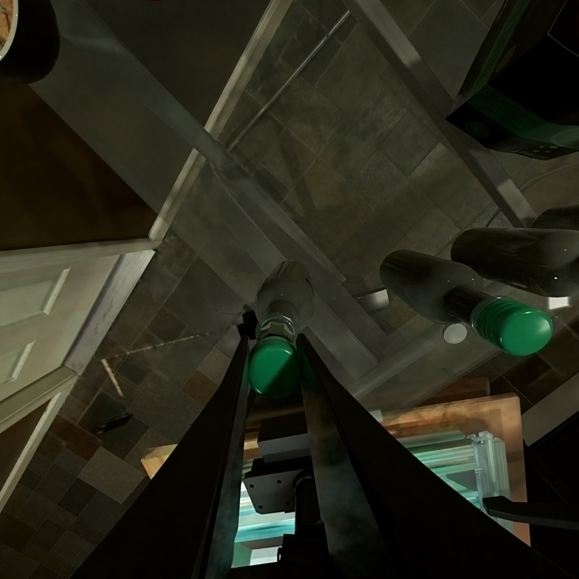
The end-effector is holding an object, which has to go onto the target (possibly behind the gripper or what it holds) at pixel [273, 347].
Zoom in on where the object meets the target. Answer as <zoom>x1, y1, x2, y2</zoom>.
<zoom>220, 290, 330, 400</zoom>
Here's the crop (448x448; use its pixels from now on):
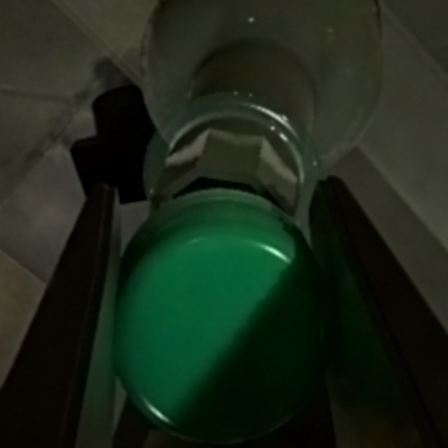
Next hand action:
Swing the object's back end 7 degrees left and 16 degrees to the far side, pivoting on its leading end. Move the object 1.7 mm left and 3.2 mm to the near side. Then guide it straight on.
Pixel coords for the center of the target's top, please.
(217, 235)
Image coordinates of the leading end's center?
(217, 289)
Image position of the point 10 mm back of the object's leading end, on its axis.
(221, 317)
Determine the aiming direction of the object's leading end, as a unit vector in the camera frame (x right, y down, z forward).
[-0.11, -0.03, 0.99]
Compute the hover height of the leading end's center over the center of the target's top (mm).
7.5
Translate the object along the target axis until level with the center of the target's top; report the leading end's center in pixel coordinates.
(224, 259)
